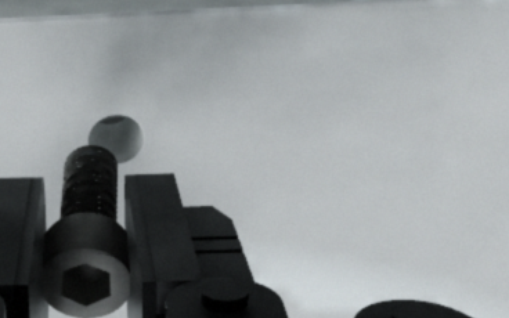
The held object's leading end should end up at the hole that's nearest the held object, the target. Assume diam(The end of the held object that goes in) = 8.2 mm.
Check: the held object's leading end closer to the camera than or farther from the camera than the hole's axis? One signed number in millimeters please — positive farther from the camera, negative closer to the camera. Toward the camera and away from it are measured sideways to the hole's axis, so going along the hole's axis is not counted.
-3
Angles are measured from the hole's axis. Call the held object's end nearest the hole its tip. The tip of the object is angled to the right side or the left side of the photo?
It is angled to the right side.
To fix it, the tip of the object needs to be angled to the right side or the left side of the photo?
It needs to be angled to the left side.
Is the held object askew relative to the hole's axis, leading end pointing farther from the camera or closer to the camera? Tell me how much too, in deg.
closer, 4 deg
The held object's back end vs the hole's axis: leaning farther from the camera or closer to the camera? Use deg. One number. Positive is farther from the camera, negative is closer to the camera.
4
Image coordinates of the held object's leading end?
[91, 164]
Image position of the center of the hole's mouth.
[116, 139]
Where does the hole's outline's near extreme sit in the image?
[112, 116]
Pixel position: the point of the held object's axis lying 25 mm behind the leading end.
[86, 269]
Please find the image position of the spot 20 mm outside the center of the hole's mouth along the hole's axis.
[127, 204]
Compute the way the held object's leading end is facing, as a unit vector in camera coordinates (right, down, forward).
[0.06, -0.59, 0.81]
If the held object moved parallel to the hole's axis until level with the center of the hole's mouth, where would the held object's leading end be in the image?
[86, 128]
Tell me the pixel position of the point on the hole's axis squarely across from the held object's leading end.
[122, 176]
